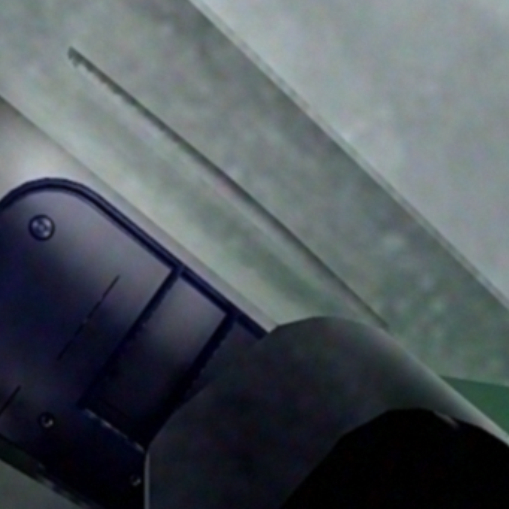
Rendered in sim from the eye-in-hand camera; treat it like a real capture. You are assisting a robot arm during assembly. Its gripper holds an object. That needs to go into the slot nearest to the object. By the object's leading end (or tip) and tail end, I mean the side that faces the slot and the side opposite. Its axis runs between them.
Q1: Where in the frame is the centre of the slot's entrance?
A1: (248, 206)
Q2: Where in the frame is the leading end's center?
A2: (208, 284)
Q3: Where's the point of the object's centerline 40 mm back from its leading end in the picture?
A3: (68, 486)
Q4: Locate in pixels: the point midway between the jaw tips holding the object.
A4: (150, 362)
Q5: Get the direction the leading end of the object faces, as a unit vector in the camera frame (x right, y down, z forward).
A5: [0.56, -0.81, 0.14]
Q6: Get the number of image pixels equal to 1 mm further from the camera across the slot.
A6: 2.3
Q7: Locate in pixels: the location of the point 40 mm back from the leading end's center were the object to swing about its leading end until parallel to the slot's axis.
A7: (67, 485)
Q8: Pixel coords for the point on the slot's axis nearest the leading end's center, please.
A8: (203, 269)
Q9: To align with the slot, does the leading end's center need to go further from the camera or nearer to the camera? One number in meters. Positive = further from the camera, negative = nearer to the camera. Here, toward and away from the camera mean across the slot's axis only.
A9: -0.0066
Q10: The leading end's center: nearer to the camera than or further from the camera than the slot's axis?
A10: further
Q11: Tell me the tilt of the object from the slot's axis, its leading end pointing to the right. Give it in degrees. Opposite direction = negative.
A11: 0
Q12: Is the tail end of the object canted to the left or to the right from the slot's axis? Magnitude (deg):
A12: 0 deg
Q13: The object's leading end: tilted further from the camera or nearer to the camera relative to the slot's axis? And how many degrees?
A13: further, 1 deg
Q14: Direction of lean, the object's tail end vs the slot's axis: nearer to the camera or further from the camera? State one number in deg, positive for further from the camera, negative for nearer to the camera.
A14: -1
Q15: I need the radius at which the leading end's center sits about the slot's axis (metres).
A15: 0.0070 m
